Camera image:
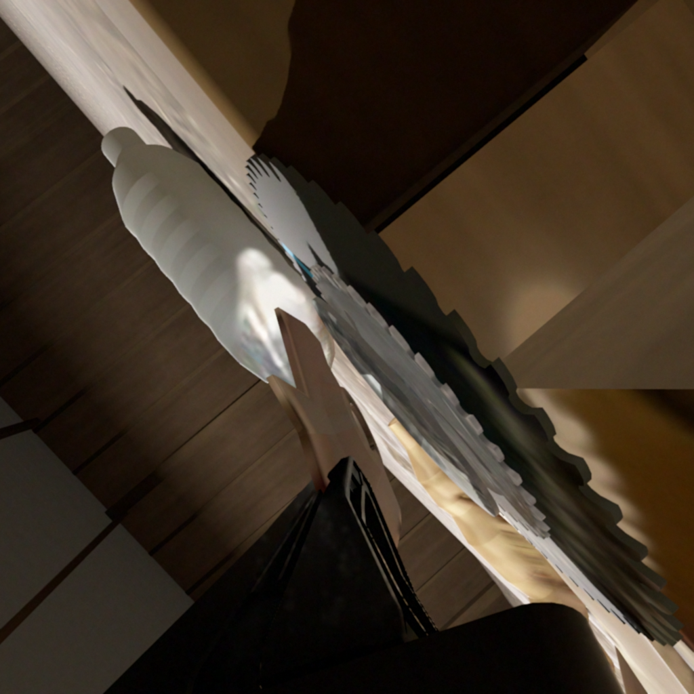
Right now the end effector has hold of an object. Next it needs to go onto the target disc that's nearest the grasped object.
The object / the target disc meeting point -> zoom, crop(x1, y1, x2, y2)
crop(250, 250, 620, 620)
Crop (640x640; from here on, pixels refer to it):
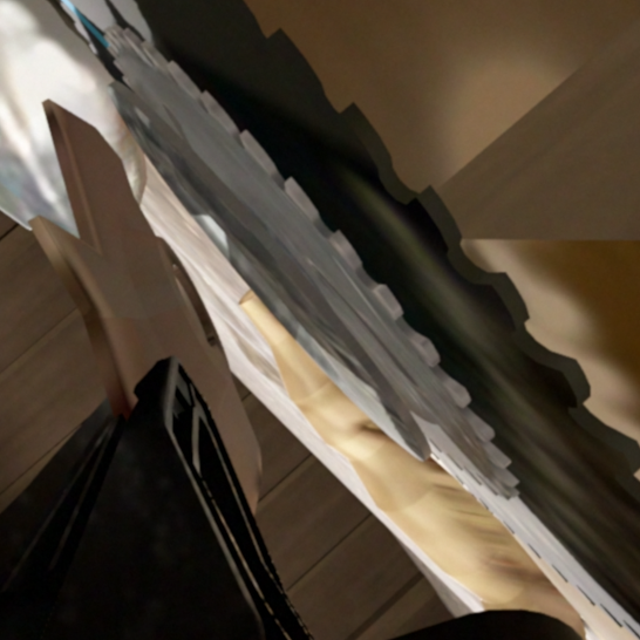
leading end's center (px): (194, 306)
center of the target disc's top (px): (258, 290)
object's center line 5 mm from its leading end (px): (176, 315)
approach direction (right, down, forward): [0.76, -0.65, 0.06]
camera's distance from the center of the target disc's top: 15.3 cm
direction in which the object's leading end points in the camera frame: [0.88, -0.46, -0.09]
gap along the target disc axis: 12.9 mm
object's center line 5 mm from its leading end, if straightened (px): (179, 320)
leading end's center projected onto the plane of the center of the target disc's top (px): (235, 271)
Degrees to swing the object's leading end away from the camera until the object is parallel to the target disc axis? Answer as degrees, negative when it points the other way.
6
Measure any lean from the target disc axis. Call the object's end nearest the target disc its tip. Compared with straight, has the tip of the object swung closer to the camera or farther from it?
closer
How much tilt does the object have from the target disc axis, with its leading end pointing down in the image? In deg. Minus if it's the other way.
14
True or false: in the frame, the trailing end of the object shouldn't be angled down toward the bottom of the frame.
False
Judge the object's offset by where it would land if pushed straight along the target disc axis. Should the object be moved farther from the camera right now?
No
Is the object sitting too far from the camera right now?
Yes
